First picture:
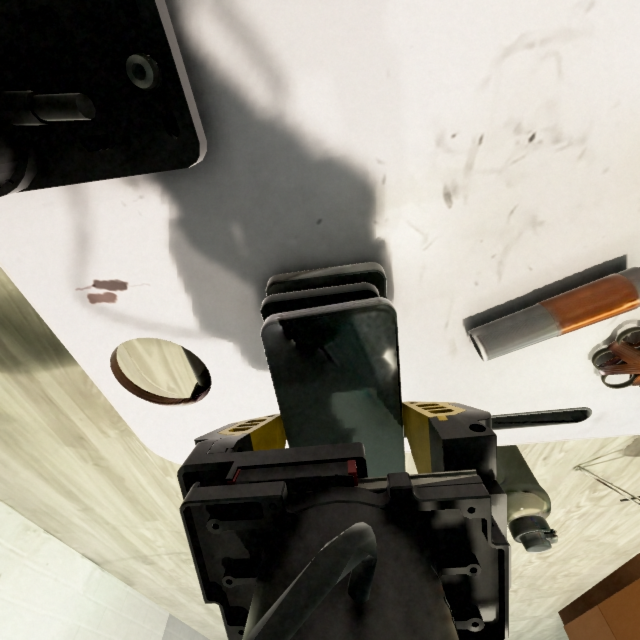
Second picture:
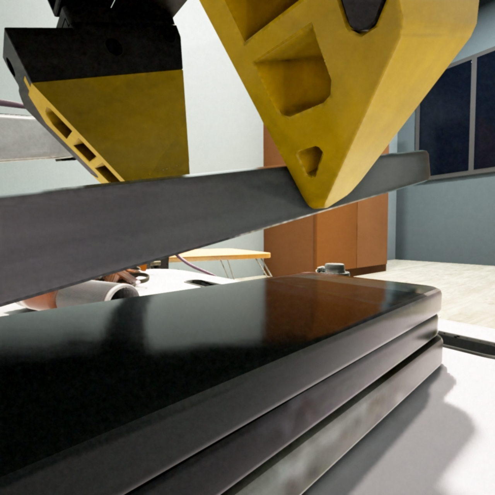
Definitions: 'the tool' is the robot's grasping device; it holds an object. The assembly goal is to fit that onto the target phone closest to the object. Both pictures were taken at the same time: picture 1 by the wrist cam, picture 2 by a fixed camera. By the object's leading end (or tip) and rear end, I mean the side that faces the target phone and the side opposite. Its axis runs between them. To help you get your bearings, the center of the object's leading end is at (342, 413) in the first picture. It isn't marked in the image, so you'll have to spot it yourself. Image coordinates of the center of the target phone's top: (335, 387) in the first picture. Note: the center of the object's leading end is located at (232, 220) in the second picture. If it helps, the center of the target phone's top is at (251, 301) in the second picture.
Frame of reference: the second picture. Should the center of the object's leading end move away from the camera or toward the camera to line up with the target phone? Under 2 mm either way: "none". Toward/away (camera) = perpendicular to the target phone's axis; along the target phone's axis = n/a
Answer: none
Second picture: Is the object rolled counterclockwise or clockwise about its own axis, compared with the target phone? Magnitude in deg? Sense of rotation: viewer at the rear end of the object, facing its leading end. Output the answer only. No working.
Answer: clockwise, 0.9°
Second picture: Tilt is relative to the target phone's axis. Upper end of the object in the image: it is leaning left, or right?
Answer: left
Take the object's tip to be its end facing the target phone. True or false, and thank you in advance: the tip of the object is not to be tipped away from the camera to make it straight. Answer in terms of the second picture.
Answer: True
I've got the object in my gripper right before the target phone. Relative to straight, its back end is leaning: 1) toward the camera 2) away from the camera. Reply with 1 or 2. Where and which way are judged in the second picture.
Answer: 1
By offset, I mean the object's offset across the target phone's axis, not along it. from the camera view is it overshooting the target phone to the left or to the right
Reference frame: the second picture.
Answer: to the left
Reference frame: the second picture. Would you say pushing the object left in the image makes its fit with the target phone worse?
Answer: Yes
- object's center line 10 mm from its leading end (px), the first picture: (342, 423)
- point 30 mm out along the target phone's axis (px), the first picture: (337, 422)
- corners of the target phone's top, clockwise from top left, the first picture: (256, 305), (379, 287), (389, 443), (306, 451)
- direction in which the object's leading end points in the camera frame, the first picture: [0.01, -0.40, 0.92]
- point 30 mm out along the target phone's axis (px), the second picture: (251, 211)
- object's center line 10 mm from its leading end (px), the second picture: (226, 190)
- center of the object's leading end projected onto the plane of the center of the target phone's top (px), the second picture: (233, 301)
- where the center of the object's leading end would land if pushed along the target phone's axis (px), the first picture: (339, 382)
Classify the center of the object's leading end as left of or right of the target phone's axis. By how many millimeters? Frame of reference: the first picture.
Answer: right, 3 mm
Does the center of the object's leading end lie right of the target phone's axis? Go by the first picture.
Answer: yes
